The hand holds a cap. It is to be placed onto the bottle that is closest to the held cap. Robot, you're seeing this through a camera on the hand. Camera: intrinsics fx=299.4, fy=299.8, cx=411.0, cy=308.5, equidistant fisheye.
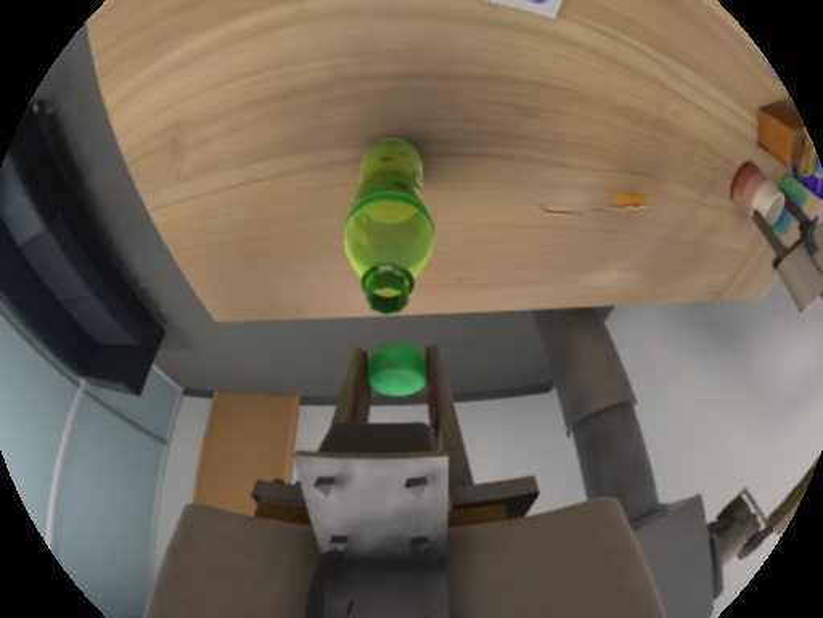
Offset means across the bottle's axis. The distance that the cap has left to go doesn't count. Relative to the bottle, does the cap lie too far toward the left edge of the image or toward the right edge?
It lies too far toward the right edge.
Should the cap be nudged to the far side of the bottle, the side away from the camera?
No
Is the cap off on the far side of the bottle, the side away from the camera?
Yes
